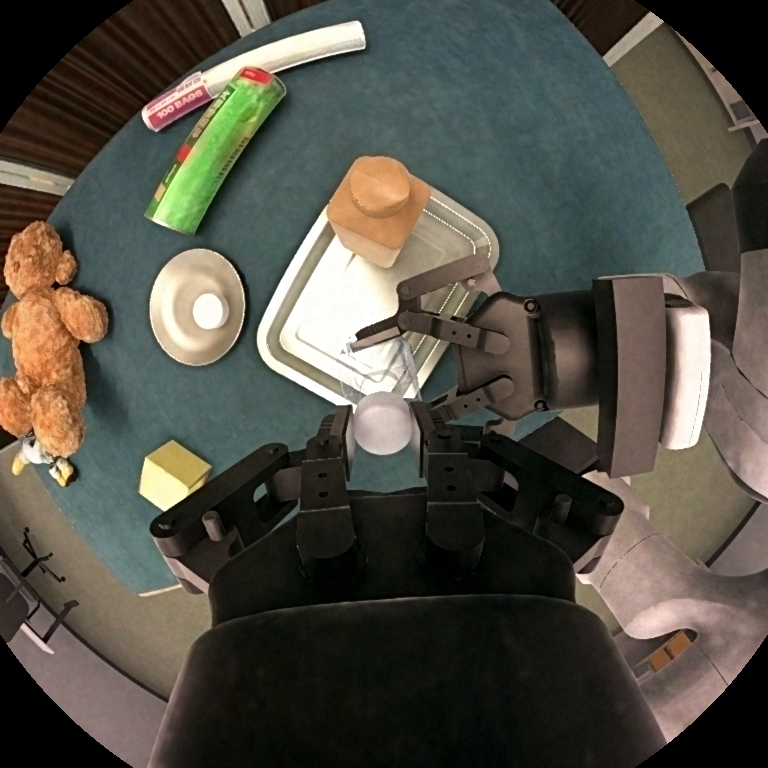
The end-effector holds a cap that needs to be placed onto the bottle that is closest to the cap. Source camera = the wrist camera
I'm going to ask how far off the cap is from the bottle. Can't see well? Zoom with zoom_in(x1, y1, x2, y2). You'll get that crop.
zoom_in(300, 320, 440, 460)
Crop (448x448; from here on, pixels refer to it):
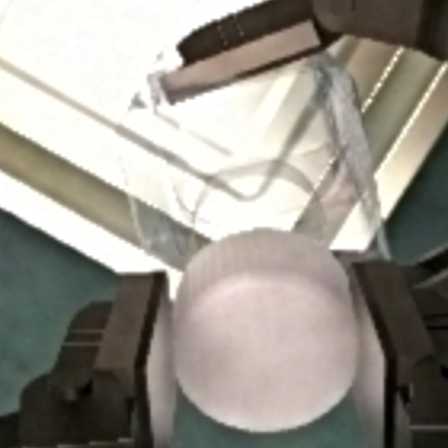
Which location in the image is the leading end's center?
(263, 307)
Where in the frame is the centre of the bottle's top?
(257, 216)
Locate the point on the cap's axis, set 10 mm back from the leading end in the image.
(265, 339)
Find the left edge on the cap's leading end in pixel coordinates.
(174, 315)
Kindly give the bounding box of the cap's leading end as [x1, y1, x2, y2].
[173, 225, 352, 382]
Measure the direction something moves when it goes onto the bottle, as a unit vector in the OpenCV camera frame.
[-0.04, -0.26, 0.97]
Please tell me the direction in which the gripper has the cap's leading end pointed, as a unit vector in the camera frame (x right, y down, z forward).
[-0.04, -0.40, 0.92]
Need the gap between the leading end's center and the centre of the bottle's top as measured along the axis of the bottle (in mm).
25.7
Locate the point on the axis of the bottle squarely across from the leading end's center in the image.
(261, 259)
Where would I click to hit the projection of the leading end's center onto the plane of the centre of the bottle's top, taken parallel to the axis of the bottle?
(259, 258)
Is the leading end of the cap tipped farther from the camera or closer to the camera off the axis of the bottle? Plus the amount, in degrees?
9° closer
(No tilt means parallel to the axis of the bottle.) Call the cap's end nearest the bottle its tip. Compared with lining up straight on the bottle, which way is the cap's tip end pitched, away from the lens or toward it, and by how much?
Toward the lens, 9°
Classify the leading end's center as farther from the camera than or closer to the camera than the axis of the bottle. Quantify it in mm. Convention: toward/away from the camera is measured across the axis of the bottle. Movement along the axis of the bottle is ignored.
8.2 mm farther
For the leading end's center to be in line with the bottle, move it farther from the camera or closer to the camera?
closer
